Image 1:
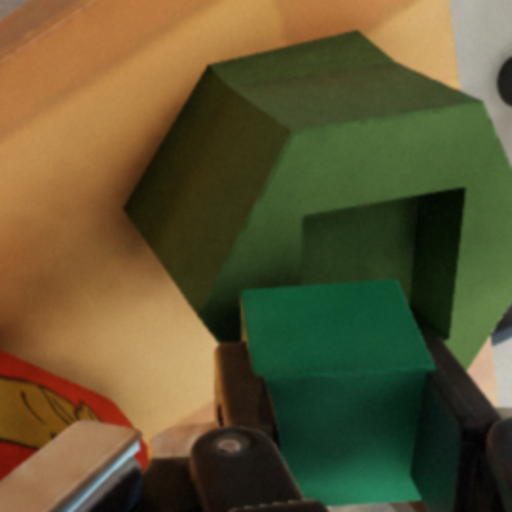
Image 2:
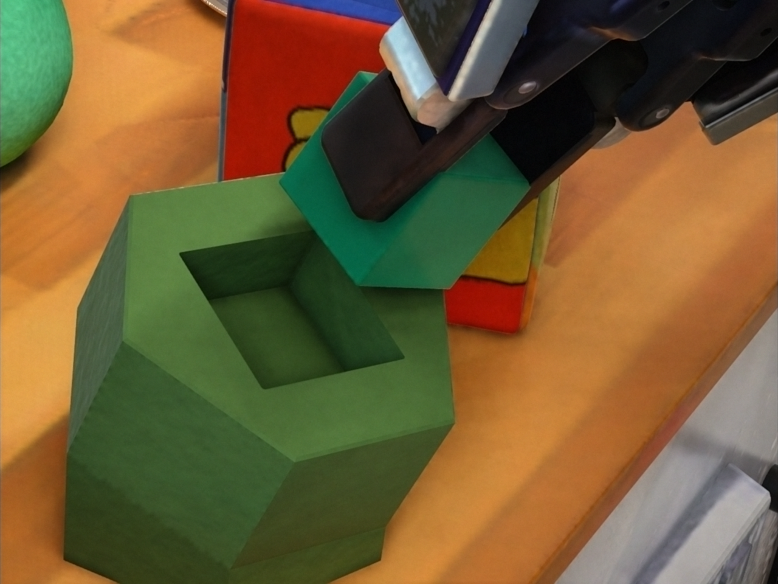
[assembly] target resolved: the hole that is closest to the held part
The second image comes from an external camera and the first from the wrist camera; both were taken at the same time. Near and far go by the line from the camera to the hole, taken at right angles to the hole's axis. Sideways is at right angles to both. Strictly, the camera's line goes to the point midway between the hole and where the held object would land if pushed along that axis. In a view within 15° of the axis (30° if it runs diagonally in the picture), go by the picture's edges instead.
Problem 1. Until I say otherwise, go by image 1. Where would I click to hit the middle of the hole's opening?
(380, 281)
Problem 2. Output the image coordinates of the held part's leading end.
(317, 348)
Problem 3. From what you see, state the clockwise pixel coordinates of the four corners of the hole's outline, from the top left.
(302, 215), (466, 186), (449, 339), (300, 371)
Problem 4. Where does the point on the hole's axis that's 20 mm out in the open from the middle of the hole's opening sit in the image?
(430, 326)
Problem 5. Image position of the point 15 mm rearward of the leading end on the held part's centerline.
(329, 394)
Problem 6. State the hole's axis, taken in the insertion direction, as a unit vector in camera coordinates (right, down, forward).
[-0.28, -0.49, 0.82]
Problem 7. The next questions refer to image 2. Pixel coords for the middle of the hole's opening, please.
(292, 306)
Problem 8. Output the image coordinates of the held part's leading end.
(364, 236)
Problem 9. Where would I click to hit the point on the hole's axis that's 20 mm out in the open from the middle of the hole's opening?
(331, 237)
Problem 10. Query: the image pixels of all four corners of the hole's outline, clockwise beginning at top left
(177, 252), (320, 228), (406, 358), (262, 390)
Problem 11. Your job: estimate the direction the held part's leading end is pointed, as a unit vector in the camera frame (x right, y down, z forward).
[-0.56, 0.71, 0.43]
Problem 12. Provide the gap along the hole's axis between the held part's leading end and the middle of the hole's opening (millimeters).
9.0
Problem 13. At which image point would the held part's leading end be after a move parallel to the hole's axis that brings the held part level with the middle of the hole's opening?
(346, 266)
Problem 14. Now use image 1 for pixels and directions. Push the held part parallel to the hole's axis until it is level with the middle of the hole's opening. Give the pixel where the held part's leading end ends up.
(298, 328)
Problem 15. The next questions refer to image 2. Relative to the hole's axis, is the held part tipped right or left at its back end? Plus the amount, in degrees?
6.8° right
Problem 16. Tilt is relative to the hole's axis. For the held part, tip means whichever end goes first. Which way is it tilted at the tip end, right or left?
left
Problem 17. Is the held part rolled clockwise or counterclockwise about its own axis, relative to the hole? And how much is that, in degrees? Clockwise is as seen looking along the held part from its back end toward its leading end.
1.1° counterclockwise
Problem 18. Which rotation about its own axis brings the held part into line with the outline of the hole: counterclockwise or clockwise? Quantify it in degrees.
1.1° clockwise
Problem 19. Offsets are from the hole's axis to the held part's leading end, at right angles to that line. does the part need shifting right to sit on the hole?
no
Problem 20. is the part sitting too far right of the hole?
yes
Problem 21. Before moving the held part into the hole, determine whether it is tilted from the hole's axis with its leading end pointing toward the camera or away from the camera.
Toward
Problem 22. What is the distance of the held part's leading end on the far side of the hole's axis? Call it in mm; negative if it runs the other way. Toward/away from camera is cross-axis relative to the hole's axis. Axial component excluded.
+18.2
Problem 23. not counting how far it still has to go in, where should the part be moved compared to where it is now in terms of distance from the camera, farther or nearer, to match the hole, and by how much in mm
nearer, 18.2 mm
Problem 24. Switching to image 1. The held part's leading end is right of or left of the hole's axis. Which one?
Left
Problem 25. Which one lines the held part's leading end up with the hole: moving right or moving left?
Right
